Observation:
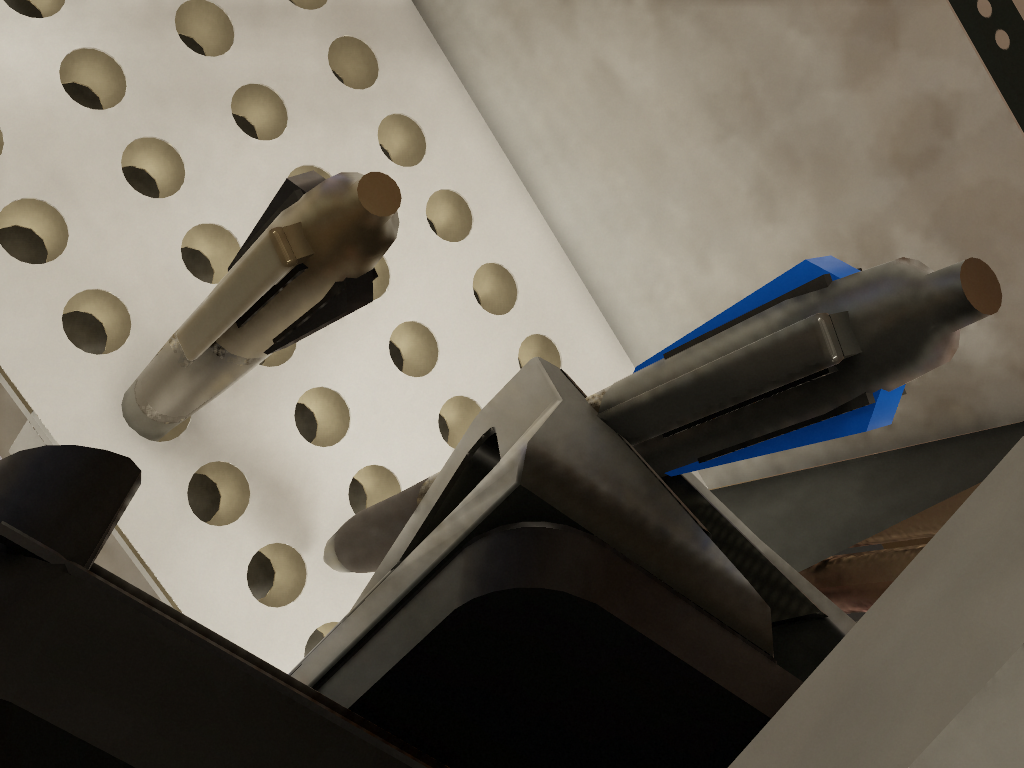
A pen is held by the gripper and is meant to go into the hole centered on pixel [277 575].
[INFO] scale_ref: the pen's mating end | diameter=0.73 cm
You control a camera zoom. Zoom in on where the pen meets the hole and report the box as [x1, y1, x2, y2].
[220, 430, 460, 670]
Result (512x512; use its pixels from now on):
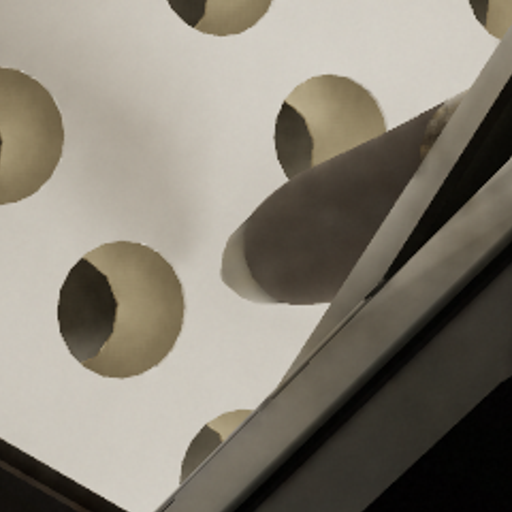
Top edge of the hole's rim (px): (121, 240)
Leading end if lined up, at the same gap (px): (161, 307)
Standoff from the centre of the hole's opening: 8.8 mm
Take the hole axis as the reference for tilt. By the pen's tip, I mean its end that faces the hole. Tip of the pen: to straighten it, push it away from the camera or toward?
Toward
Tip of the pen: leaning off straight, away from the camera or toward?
Away
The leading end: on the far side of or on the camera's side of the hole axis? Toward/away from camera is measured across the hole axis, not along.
Far side
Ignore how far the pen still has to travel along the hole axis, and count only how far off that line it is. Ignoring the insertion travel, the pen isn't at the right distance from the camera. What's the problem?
It's too far from the camera.
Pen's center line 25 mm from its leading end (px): (348, 226)
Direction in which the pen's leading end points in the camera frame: [-0.49, 0.28, 0.83]
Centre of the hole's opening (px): (122, 309)
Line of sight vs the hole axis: 21 deg
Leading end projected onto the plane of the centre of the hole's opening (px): (193, 276)
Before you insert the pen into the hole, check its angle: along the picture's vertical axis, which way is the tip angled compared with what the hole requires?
Down
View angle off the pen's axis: 22 deg
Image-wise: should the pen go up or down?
Down
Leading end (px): (233, 274)
